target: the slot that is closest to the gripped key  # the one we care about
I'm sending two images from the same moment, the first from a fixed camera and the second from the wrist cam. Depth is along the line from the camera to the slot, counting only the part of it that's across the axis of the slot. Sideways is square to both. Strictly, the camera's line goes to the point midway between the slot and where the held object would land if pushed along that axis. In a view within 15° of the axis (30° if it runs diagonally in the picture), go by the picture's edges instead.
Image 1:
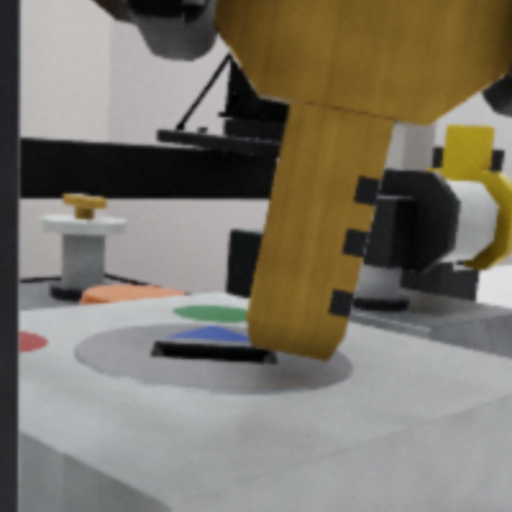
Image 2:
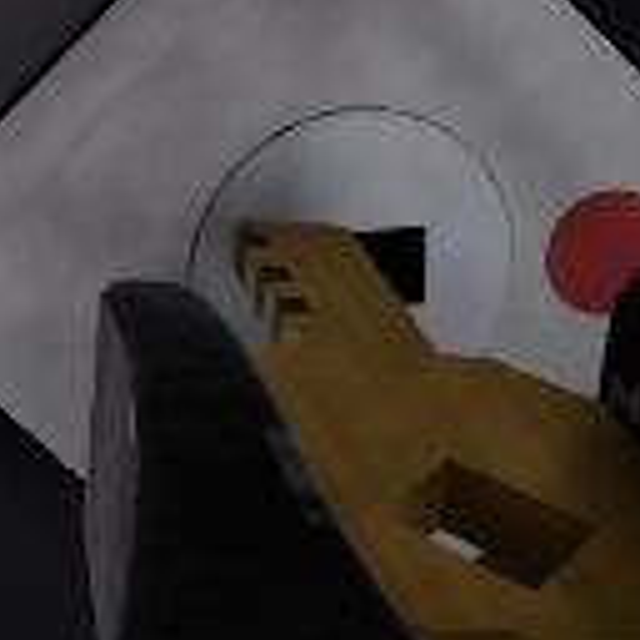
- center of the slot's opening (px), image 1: [214, 352]
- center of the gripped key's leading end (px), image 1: [289, 352]
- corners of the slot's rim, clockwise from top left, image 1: [160, 342], [268, 349], [272, 362], [156, 355]
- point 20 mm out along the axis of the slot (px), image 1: [226, 162]
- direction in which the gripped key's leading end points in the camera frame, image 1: [-0.19, 0.96, 0.23]
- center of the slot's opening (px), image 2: [352, 270]
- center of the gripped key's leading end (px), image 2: [279, 230]
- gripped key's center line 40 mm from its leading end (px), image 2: [458, 517]
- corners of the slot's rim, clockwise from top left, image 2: [287, 243], [419, 233], [417, 297], [286, 308]
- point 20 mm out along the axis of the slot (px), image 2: [471, 388]
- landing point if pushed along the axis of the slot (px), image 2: [271, 222]
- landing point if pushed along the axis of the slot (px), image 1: [287, 368]
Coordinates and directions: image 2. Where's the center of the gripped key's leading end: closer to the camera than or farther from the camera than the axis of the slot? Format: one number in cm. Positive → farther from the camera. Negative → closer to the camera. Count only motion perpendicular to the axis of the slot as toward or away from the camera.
-0.88
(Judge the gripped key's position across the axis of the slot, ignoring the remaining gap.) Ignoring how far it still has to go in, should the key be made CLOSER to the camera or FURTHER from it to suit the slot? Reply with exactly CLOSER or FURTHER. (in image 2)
FURTHER
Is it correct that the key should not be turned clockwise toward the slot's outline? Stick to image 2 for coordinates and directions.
Yes
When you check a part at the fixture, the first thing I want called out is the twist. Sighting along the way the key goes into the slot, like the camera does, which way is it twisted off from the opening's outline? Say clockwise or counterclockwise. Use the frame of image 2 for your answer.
clockwise
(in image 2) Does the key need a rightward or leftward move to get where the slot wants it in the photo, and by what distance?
Rightward, 2.1 mm
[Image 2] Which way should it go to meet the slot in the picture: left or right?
Right
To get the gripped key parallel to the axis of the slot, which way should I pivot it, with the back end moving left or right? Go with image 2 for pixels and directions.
right
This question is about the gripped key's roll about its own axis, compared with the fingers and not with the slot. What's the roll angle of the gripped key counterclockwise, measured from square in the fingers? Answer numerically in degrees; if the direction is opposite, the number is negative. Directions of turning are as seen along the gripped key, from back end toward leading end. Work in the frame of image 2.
-2.3
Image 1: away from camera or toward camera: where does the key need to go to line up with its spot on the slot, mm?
away from camera, 4.6 mm
